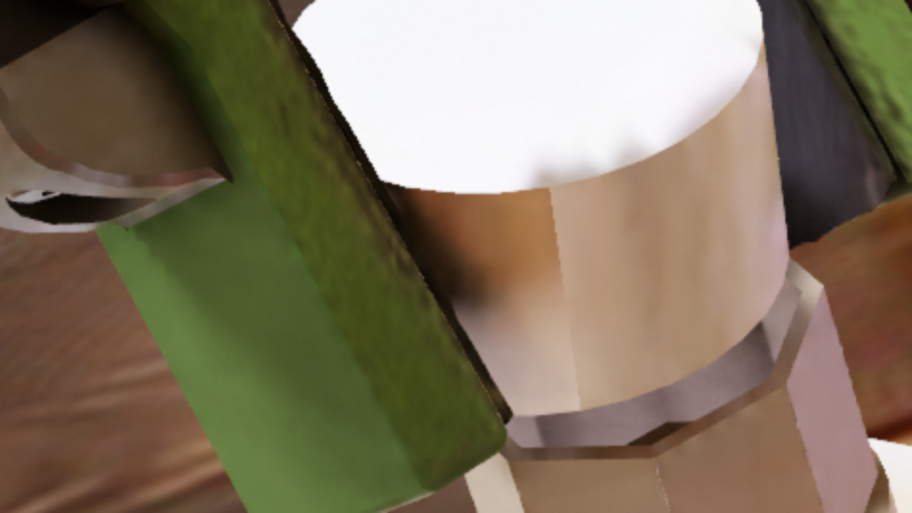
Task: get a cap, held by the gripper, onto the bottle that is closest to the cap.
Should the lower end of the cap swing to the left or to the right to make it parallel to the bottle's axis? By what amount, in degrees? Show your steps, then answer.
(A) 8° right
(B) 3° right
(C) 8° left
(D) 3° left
Lower end at (550, 271)
20 mm back along its center line: (515, 30)
If it were straight, that would be at (475, 41)
The difference has a component of 42.0 px to the right
At about 14.9 px/mm, that's 42.0 / 14.9 = 2.8 mm
Its rear end leans asin(2.8 / 20) = 8° that way, so its lower end points to the left
Answer: A
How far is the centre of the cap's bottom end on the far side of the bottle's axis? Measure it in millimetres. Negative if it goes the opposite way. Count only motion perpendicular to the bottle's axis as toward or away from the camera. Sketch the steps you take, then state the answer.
Lower end at (550, 271), bottle at (630, 336)
Gap along the axis ≈ 6.2 mm
Pushed straight on, it lands at (572, 340)
Its miss has a component of 14.1 px further from the camera
Scale that way ≈ 8.54 px/mm
Offset = 14.1 / 8.54 = 1.7 mm
Answer: 1.7
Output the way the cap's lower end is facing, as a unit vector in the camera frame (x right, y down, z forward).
[0.10, 0.82, 0.56]
